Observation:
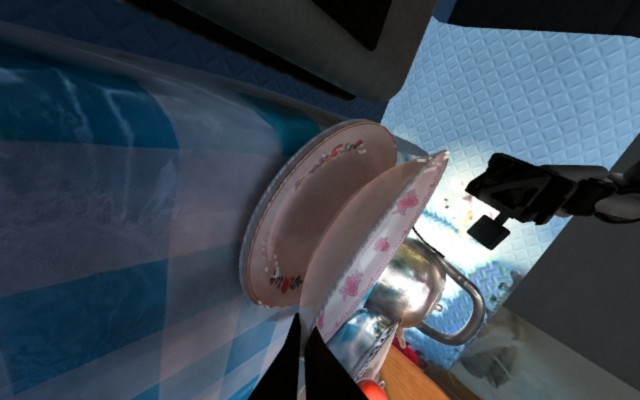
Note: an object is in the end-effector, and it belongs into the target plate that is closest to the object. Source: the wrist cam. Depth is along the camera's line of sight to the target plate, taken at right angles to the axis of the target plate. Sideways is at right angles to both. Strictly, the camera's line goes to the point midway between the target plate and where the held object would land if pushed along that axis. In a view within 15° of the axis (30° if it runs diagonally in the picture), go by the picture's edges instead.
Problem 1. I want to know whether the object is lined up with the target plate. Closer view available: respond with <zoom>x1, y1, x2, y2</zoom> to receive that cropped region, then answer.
<zoom>180, 40, 540, 400</zoom>
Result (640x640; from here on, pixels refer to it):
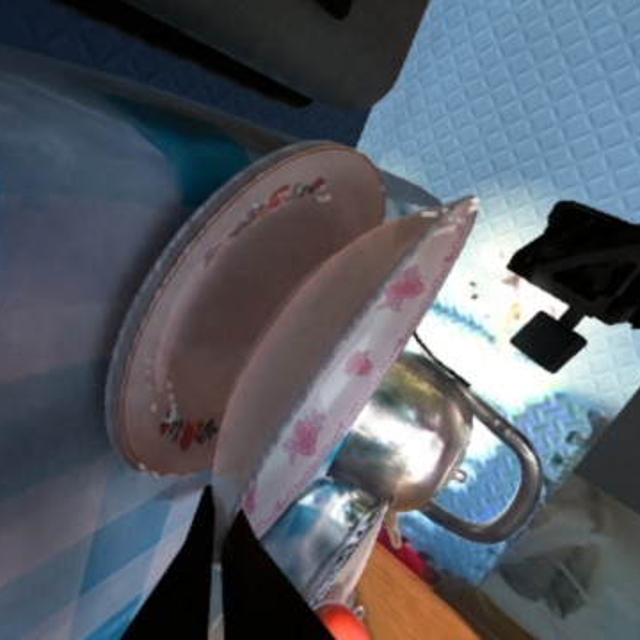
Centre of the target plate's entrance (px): (278, 331)
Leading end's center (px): (299, 341)
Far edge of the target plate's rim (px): (322, 362)
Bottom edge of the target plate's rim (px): (182, 471)
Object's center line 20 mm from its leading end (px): (333, 366)
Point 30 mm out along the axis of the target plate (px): (328, 366)
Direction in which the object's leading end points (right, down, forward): [-0.74, -0.51, 0.44]
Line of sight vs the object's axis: 74.2°
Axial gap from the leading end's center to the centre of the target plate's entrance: 10 mm
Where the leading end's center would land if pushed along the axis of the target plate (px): (283, 330)
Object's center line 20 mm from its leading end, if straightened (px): (333, 365)
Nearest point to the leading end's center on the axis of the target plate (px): (294, 343)
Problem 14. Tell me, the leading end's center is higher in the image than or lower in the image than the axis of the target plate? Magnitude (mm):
2 mm higher
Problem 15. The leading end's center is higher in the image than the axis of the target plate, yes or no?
Yes
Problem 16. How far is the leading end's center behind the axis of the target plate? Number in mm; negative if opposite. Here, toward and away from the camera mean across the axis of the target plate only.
3
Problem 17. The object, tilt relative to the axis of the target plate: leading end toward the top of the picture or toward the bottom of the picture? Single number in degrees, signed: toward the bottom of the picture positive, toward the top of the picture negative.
-1.0
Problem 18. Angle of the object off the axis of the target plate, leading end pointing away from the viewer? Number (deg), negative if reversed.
-6.7
